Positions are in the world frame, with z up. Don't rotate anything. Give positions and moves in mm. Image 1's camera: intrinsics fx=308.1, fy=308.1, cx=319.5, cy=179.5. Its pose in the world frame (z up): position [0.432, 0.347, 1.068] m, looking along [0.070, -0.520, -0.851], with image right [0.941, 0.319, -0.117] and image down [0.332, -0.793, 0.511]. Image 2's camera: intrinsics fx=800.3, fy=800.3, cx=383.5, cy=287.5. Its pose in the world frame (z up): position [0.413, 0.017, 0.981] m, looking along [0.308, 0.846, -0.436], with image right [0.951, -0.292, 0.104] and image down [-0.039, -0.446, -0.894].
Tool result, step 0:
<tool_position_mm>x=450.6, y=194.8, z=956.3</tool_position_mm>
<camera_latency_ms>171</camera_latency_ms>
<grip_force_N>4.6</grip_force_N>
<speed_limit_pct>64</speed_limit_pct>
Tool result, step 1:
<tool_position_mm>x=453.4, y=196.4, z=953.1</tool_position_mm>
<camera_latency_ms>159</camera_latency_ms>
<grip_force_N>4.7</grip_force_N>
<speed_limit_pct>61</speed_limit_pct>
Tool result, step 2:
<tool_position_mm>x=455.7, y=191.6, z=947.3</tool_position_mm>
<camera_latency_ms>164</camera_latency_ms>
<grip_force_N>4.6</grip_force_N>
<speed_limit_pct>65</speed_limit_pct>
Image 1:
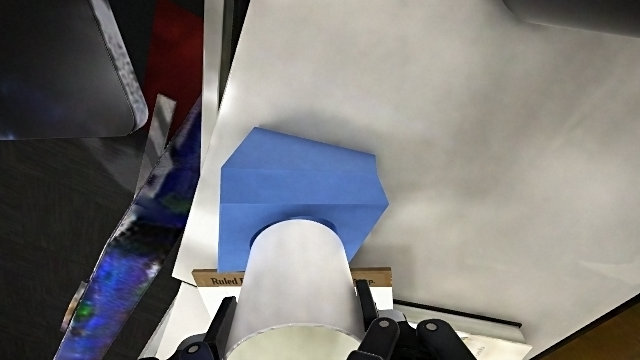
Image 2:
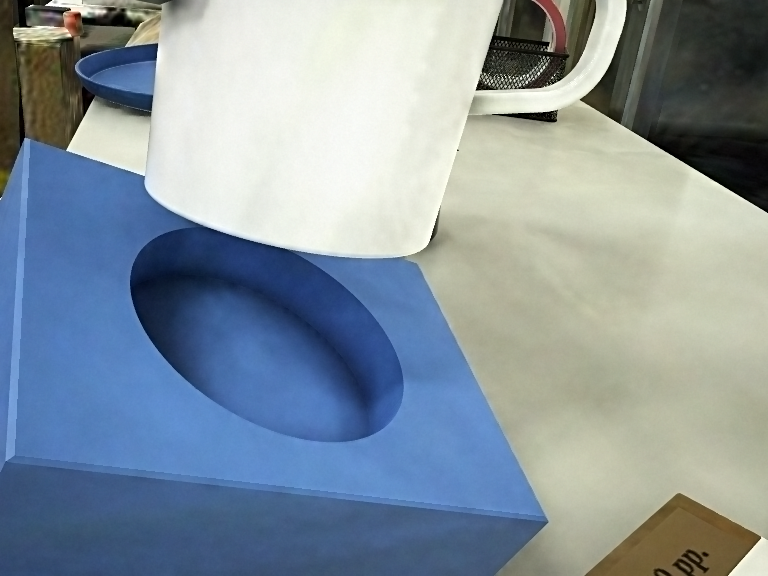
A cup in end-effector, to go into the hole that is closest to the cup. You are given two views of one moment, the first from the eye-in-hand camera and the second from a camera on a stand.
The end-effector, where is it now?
x=455.7, y=191.6, z=947.3
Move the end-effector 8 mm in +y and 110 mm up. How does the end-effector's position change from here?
x=0.0, y=8.0, z=110.0
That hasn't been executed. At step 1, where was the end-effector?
x=453.4, y=196.4, z=953.1
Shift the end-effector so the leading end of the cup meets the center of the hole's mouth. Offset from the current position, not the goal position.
x=-4.0, y=-10.2, z=-24.1
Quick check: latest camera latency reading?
164 ms
